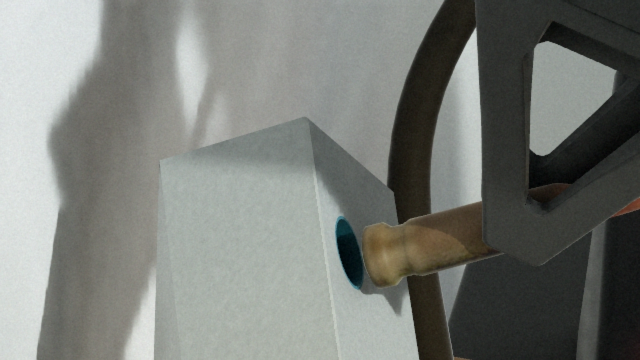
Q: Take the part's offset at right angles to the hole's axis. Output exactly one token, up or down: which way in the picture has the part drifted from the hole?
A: down

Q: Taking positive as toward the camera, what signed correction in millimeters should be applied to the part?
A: +1.3 mm

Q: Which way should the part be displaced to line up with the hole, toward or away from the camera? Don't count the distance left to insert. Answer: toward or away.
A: toward

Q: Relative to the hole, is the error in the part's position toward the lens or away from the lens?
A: Away from the lens
